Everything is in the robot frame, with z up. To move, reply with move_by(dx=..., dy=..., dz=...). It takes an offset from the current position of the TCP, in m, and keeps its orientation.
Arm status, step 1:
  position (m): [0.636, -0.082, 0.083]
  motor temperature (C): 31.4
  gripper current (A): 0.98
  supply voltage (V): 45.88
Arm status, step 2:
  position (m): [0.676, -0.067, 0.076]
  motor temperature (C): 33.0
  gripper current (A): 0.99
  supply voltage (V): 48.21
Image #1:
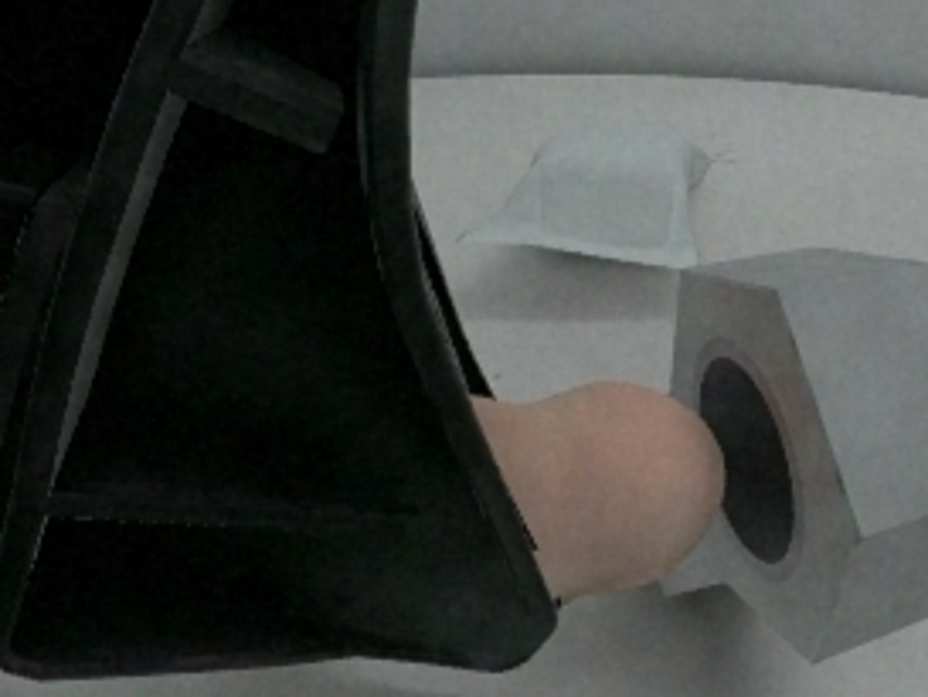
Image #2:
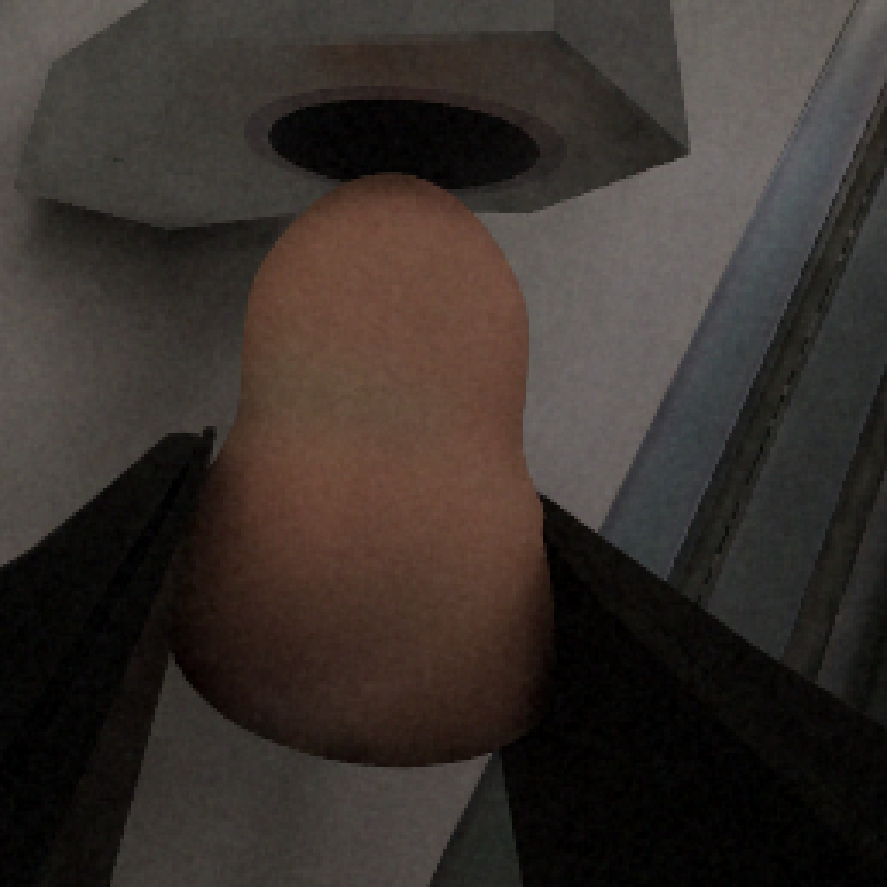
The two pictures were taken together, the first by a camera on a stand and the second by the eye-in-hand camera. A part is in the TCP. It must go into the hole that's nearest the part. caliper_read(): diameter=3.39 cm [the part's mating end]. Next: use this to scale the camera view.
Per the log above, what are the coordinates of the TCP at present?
[0.676, -0.067, 0.076]
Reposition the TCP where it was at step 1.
move_by(dx=-0.040, dy=-0.015, dz=0.007)
